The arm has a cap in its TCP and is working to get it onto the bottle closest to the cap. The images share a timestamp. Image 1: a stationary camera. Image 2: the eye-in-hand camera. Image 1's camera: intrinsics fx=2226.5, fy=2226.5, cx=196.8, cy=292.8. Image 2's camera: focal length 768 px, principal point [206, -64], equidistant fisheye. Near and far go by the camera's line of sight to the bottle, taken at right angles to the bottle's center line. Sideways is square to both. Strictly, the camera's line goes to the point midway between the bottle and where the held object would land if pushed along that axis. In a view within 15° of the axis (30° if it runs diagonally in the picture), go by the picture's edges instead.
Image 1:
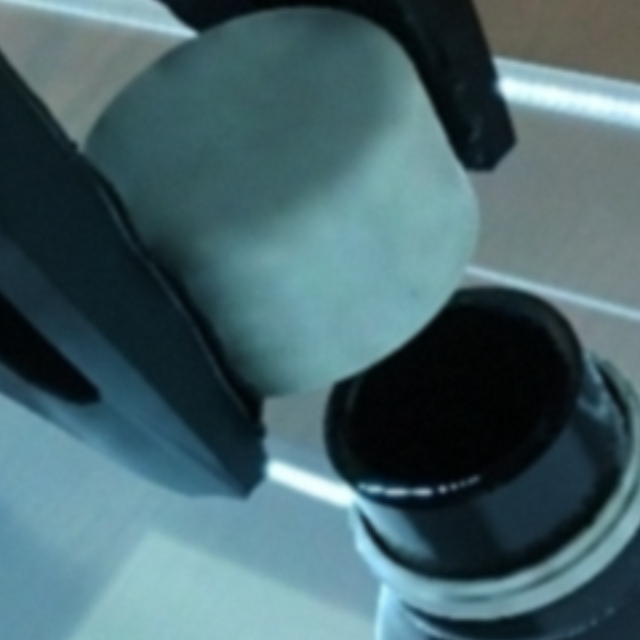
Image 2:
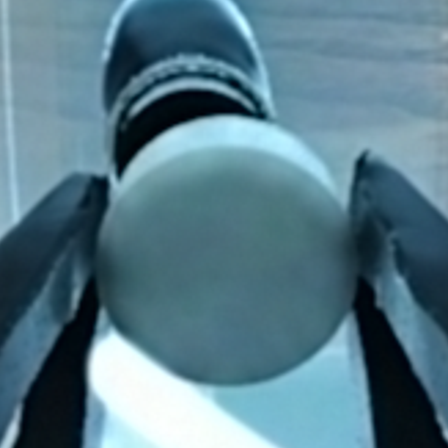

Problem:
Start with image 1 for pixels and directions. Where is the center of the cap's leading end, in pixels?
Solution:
[306, 262]

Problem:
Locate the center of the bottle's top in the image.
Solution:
[447, 390]

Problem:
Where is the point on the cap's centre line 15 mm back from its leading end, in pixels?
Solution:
[237, 131]

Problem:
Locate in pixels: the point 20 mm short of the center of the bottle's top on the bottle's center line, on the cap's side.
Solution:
[358, 245]

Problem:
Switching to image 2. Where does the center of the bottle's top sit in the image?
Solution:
[195, 167]

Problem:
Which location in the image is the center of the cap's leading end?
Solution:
[226, 231]

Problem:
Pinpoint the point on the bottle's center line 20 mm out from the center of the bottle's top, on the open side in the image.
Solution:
[200, 207]

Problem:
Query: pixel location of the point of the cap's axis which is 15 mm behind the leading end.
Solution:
[227, 275]

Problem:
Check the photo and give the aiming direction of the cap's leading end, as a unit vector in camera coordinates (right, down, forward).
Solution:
[0.03, 0.05, 1.00]

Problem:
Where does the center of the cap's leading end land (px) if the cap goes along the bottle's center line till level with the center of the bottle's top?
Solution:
[216, 185]

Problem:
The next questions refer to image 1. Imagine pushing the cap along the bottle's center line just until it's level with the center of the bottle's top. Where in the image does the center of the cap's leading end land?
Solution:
[401, 409]

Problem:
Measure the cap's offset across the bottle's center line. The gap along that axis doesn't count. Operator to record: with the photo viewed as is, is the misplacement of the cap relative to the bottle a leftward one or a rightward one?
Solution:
Leftward

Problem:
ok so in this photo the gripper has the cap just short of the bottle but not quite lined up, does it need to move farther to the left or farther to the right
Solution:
farther to the right

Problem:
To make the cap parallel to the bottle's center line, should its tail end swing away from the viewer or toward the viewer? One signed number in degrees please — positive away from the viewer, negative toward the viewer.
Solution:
-1

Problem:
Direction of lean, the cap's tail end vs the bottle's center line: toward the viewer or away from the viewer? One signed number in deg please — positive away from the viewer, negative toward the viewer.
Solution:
1
